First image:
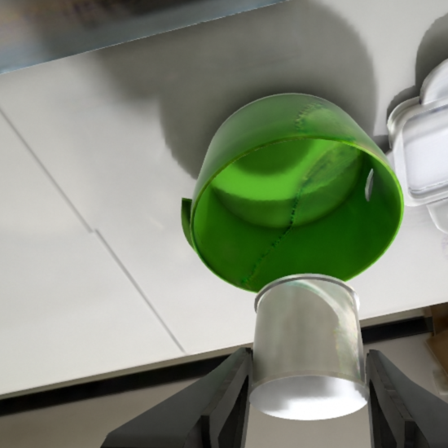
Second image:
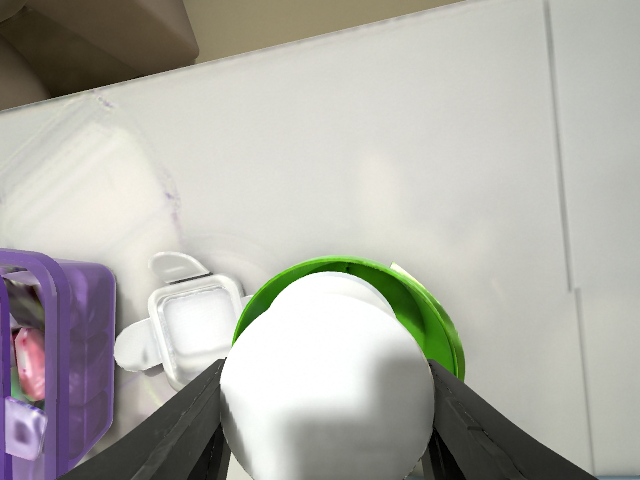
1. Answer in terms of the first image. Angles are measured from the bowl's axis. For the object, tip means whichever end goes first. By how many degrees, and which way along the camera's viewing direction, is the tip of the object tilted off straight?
3° toward the camera
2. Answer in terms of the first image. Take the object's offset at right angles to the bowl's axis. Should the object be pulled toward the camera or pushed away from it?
pulled
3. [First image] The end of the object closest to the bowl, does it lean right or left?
It leans right.
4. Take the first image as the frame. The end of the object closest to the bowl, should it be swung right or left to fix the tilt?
It should be swung left.
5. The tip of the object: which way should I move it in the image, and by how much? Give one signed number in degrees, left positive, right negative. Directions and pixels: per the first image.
8°
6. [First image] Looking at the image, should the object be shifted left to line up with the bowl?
No
